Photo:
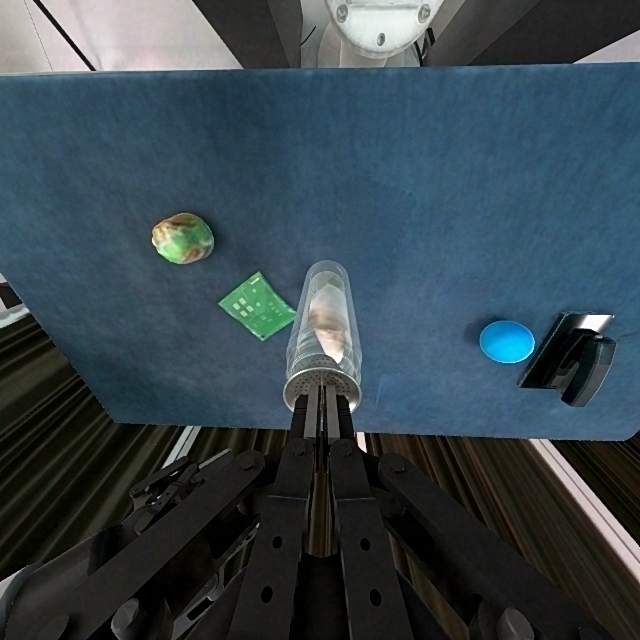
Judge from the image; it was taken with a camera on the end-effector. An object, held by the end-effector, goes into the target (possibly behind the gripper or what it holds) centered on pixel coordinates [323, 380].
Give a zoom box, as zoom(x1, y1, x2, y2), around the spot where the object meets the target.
zoom(240, 280, 400, 440)
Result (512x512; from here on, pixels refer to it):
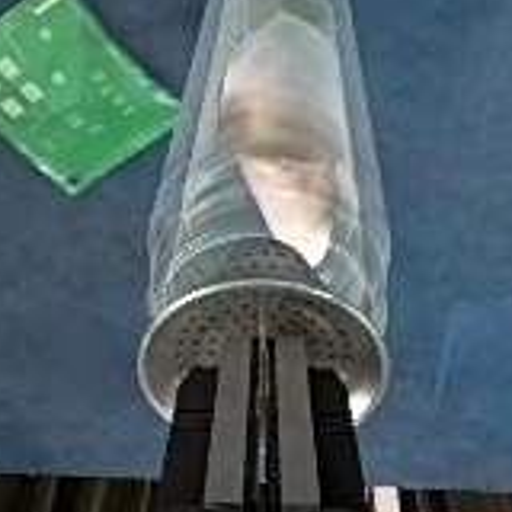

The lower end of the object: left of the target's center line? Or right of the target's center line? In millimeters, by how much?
0.7 mm left

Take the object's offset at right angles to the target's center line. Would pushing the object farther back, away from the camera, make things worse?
No

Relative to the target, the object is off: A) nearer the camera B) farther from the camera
A

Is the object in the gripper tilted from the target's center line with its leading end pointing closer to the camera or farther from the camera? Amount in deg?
0.3° farther
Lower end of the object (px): [264, 274]
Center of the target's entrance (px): [265, 320]
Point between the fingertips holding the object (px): [262, 404]
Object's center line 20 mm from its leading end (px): [263, 345]
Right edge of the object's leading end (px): [313, 276]
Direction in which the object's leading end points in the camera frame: [0.02, -0.51, 0.86]
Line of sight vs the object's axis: 42.1°
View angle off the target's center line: 45.8°
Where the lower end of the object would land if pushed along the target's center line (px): [264, 269]
